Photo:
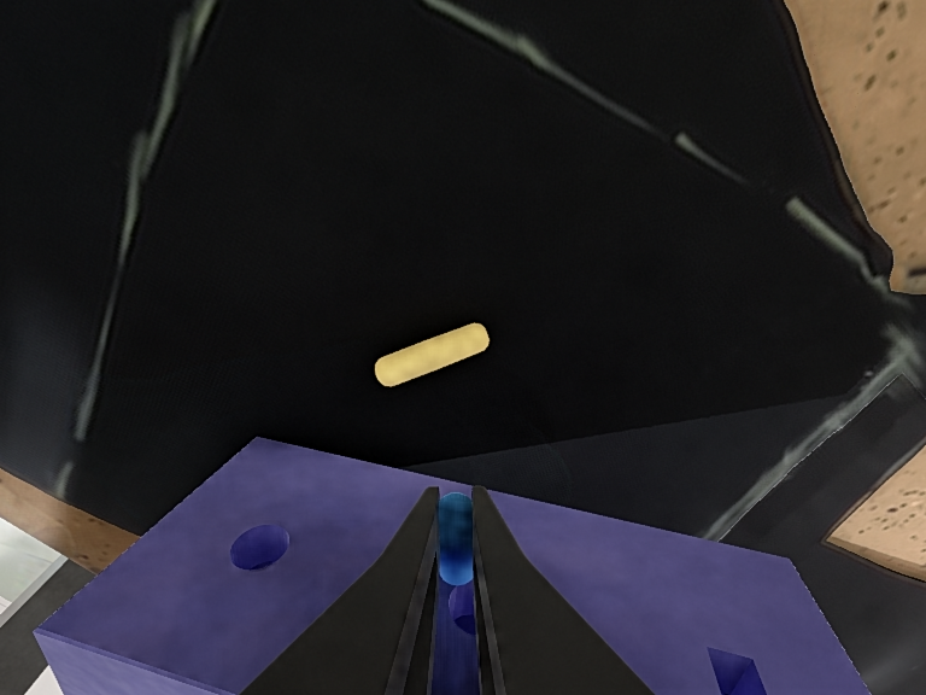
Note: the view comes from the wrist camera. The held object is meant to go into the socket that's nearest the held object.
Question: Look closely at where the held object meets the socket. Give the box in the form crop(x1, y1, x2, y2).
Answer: crop(340, 470, 550, 680)
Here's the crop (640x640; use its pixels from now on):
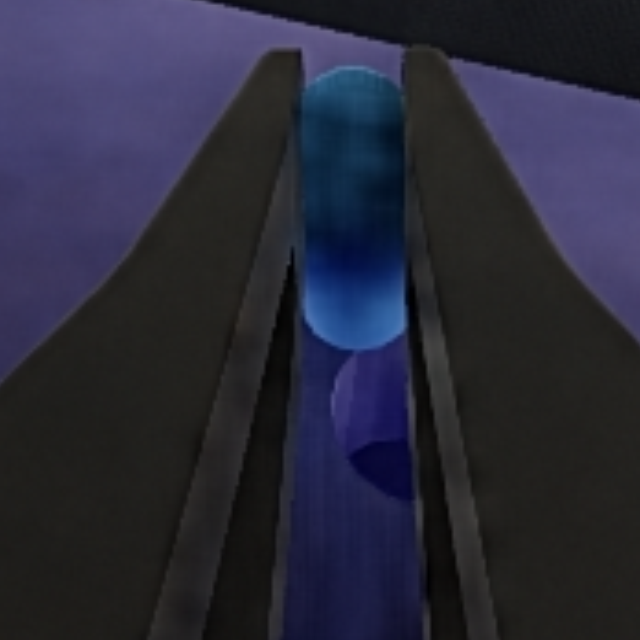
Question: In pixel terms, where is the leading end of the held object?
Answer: (360, 311)
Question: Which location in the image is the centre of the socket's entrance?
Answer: (421, 411)
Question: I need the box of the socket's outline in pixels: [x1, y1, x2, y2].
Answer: [330, 328, 512, 505]
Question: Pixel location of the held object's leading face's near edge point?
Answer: (350, 362)
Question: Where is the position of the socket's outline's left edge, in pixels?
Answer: (332, 391)
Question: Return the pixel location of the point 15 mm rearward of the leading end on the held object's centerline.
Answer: (354, 187)
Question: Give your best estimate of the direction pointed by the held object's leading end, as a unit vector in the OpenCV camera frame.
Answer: [0.03, 0.91, 0.42]
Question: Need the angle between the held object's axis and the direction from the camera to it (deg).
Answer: 37
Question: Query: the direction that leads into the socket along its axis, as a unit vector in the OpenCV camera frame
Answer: [-0.10, 0.91, 0.40]
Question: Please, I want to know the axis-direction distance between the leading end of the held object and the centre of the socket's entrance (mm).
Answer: 3
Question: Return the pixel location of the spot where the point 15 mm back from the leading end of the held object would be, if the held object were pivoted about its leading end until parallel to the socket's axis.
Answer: (377, 185)
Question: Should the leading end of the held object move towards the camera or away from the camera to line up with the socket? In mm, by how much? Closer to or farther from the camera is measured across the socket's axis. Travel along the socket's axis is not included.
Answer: 6 mm towards
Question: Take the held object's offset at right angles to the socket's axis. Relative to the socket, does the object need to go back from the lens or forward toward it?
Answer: Forward toward the lens, 6 mm.
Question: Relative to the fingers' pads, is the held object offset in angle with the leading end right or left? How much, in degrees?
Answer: 1° right
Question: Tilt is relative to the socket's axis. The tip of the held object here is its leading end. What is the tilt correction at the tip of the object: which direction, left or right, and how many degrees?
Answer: Left, 7°
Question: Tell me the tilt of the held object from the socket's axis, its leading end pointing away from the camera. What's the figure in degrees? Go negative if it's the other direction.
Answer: 2
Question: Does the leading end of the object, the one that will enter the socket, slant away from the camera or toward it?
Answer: away
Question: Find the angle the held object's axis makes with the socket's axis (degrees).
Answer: 7
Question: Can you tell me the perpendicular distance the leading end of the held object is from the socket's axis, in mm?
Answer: 9
